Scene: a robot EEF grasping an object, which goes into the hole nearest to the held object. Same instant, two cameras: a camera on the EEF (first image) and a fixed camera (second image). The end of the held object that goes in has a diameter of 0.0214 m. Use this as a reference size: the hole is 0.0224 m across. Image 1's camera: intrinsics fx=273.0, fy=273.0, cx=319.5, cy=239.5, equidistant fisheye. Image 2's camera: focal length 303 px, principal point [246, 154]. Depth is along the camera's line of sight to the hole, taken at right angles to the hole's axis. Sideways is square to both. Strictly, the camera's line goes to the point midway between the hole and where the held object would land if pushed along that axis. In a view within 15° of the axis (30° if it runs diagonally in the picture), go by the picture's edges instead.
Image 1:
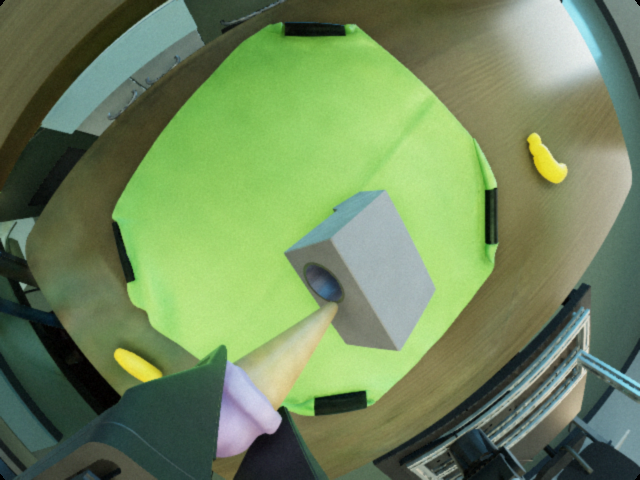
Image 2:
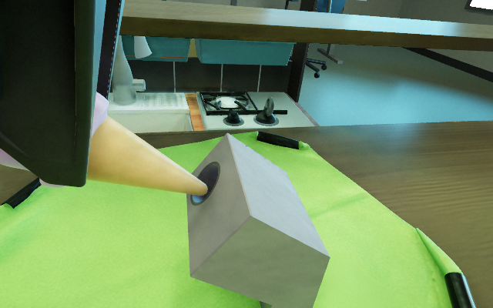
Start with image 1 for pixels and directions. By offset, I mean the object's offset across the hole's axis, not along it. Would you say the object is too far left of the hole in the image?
No
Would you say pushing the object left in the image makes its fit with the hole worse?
No
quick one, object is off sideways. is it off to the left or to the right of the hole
to the right
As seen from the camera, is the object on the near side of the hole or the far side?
far
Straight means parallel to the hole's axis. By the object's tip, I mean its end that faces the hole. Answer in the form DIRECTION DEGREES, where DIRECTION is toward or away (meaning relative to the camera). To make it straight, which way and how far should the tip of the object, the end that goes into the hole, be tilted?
away 6
